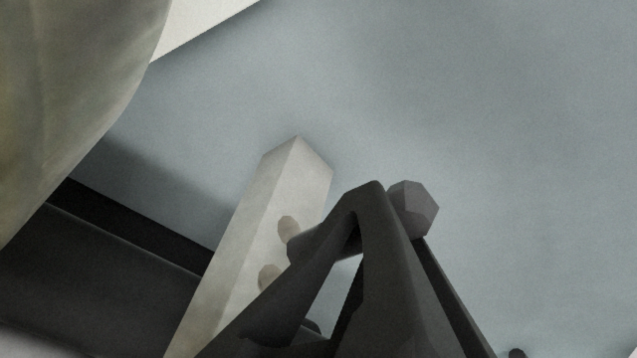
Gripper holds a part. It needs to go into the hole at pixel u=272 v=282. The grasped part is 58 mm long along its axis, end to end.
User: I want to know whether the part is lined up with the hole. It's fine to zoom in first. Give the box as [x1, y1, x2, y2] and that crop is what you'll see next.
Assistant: [130, 68, 420, 358]
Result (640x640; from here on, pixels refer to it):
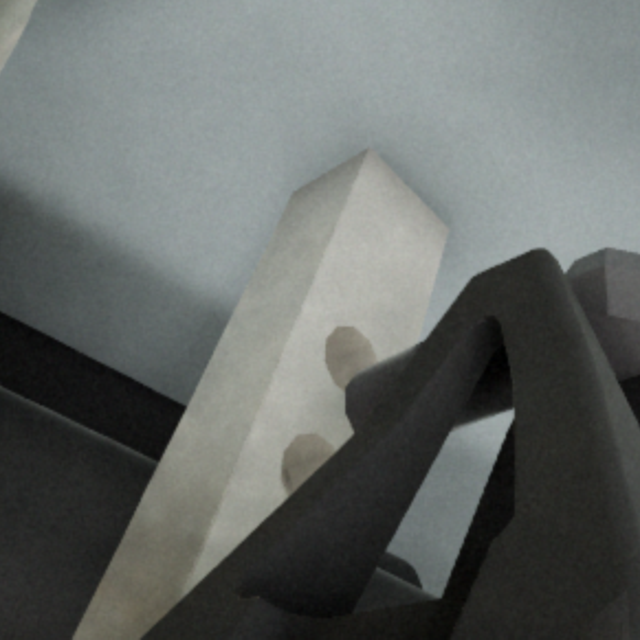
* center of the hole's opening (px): (313, 474)
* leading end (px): (375, 412)
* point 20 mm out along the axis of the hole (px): (381, 455)
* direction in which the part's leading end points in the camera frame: [-0.75, 0.40, 0.52]
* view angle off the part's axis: 51 degrees
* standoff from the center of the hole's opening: 3.12 cm
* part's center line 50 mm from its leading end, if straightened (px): (621, 332)
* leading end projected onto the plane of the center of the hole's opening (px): (265, 447)
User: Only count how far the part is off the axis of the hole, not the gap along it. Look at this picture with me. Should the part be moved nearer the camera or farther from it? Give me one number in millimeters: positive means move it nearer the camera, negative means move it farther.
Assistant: -10.7 mm
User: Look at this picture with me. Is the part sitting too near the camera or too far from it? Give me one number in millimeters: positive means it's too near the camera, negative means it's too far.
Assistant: +10.7 mm
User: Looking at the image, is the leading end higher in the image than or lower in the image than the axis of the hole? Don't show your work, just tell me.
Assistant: higher
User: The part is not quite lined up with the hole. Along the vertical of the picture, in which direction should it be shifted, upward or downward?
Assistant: Downward
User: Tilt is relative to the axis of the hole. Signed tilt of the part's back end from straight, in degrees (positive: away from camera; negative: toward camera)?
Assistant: +3°
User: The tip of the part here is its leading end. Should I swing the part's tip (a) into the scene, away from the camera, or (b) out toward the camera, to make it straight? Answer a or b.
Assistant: a
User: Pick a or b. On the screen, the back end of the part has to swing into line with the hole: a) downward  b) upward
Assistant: a
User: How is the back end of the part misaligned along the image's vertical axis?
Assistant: Tilted up
